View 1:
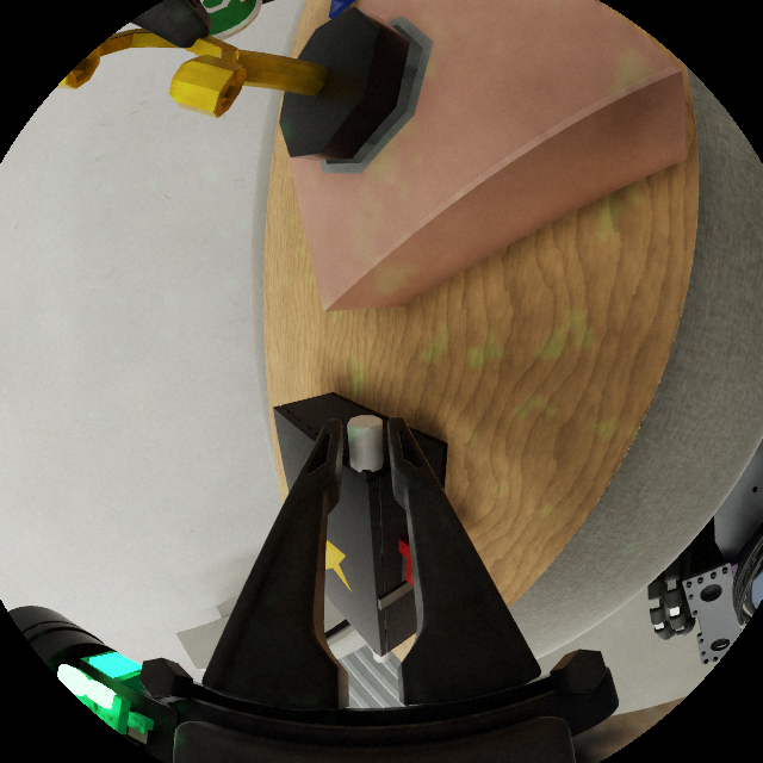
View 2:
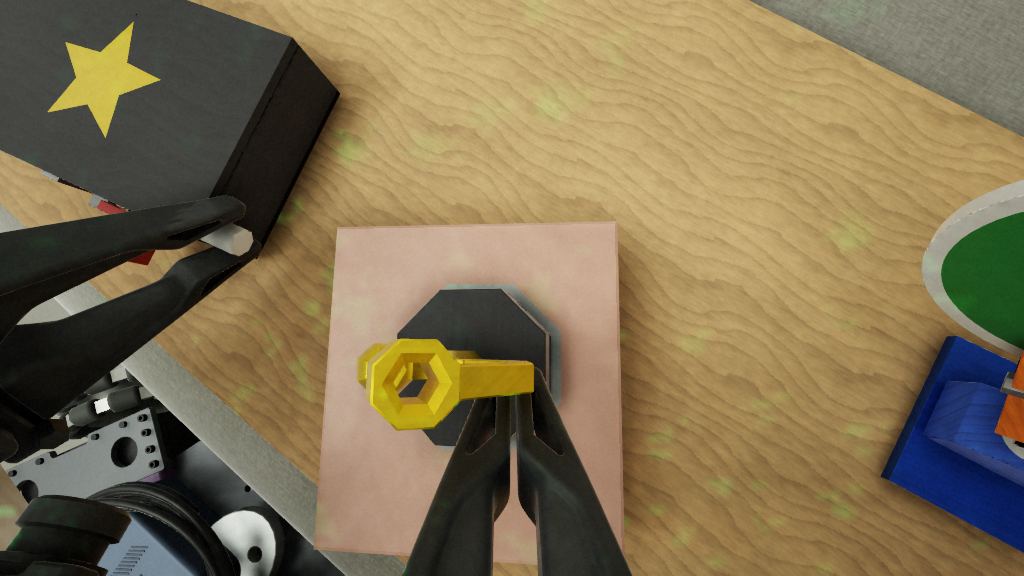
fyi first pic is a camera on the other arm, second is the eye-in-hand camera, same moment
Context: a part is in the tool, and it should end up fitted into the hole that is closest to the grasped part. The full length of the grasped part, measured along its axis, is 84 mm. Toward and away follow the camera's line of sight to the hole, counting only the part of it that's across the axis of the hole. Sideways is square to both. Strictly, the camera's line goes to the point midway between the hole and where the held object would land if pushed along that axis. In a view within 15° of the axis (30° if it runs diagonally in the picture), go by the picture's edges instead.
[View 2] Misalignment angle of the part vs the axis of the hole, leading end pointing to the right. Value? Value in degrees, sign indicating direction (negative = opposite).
4.5
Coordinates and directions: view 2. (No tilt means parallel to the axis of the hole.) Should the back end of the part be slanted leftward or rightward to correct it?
It should be slanted rightward.
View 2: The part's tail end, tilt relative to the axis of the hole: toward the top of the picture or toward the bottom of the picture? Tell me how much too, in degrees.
Down, 0.4 degrees
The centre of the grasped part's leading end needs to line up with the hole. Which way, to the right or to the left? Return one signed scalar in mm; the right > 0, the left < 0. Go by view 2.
-0.3
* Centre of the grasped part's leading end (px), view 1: (348, 89)
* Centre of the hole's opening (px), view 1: (358, 93)
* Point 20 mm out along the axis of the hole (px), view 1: (294, 74)
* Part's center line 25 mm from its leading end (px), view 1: (264, 70)
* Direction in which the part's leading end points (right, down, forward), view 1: [0.75, -0.27, 0.60]
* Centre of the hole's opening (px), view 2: (478, 365)
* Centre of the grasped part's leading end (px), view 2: (477, 365)
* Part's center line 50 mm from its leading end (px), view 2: (412, 372)
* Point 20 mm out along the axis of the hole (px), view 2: (464, 366)
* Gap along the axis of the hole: 3.5 mm
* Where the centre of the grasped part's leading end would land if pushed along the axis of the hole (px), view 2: (479, 364)
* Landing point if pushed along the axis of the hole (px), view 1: (358, 92)
